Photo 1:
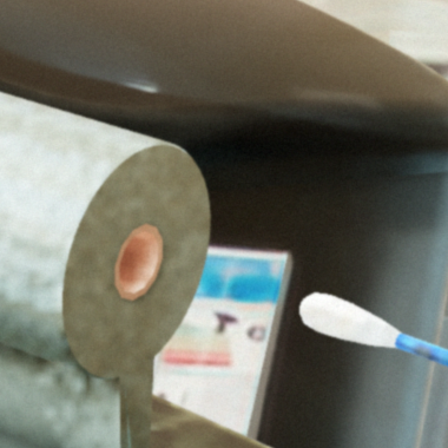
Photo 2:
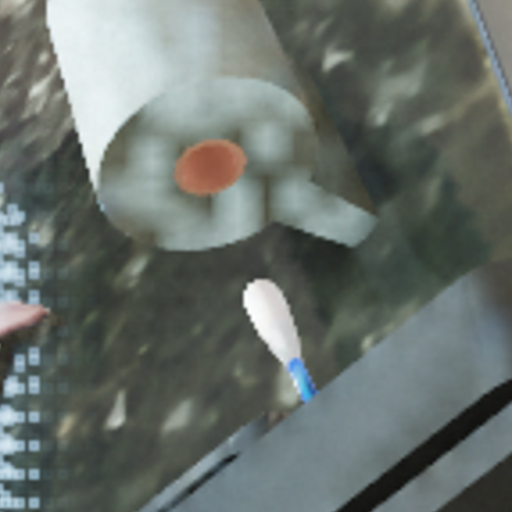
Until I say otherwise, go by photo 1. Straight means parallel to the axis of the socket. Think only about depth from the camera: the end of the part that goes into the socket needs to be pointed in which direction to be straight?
Away from the camera

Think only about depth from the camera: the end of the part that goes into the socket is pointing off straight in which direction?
Toward the camera

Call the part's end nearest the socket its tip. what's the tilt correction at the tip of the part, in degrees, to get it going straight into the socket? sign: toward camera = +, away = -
-4°

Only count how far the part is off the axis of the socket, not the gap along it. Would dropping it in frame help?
Yes

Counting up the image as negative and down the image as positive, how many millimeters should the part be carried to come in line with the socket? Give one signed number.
+2 mm
